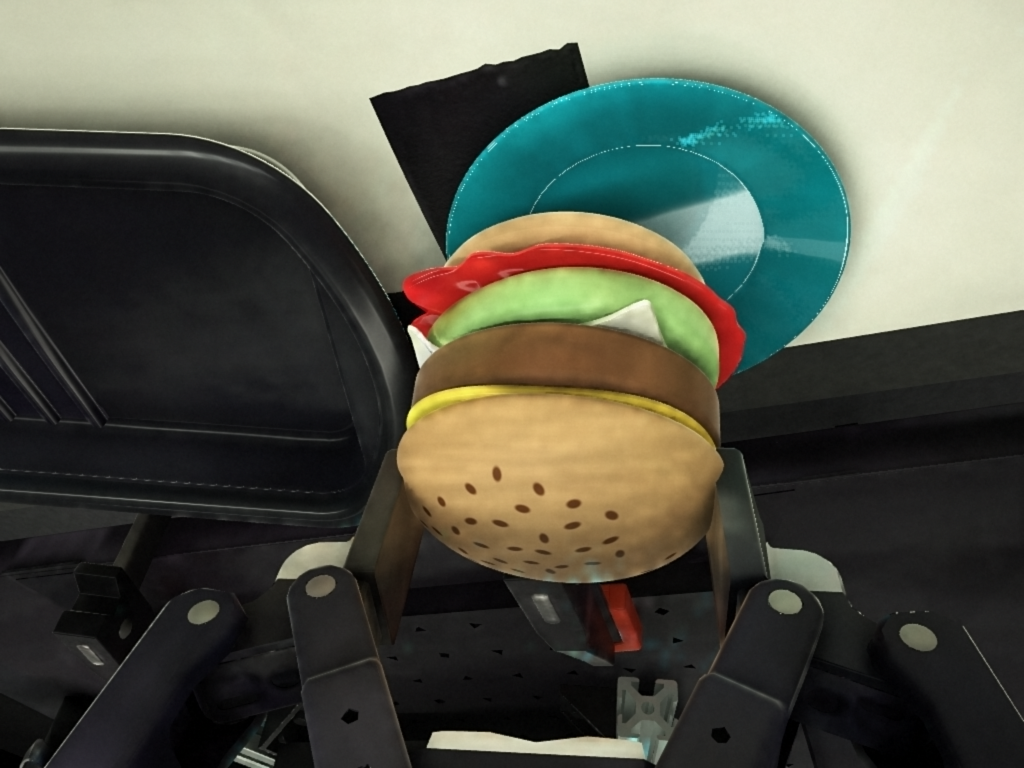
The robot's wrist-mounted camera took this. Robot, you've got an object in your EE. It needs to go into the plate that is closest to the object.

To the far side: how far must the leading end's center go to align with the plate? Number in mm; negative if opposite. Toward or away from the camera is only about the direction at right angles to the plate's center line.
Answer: 2.3
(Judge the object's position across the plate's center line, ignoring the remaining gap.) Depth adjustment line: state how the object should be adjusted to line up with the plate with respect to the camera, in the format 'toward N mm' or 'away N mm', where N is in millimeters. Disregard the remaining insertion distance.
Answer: away 2.3 mm
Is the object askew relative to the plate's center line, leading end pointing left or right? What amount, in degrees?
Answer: Right, 1 degree
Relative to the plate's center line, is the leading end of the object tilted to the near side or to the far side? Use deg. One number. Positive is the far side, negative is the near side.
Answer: -12
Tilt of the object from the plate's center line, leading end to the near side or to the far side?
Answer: Near side
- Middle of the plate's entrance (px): (641, 263)
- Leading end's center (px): (571, 288)
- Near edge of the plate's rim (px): (653, 90)
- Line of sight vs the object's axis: 55 degrees
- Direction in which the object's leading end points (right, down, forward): [0.09, -0.88, 0.47]
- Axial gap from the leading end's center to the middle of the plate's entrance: 12.0 mm
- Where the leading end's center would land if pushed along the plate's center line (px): (573, 256)
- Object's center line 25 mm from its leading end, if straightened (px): (566, 364)
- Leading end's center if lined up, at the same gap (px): (642, 296)
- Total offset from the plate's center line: 17.2 mm
